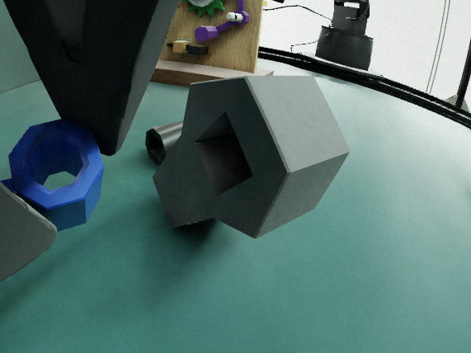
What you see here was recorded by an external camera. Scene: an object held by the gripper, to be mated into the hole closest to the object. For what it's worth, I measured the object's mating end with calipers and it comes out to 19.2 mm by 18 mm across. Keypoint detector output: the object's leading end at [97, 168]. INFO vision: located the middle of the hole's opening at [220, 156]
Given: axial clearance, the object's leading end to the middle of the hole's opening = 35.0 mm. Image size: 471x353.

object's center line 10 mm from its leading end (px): [54, 180]
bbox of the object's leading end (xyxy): [90, 126, 106, 203]
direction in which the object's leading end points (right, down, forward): [0.85, -0.27, 0.45]
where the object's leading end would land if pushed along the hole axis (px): [222, 139]

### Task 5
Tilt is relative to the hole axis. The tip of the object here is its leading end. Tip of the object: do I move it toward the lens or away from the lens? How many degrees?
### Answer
Away from the lens, 3°

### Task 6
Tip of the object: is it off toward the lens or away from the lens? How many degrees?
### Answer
Toward the lens, 3°

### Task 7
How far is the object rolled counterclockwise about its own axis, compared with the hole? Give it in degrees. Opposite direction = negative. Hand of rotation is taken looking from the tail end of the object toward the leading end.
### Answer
+5

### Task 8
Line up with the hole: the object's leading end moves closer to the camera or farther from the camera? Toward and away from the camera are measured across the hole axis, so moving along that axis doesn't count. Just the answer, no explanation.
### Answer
farther

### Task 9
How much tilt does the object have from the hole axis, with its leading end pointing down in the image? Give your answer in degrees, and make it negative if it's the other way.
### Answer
+1

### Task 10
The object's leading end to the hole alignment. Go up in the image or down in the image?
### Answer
down

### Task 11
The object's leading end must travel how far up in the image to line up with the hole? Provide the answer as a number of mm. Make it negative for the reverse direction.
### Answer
-4.7
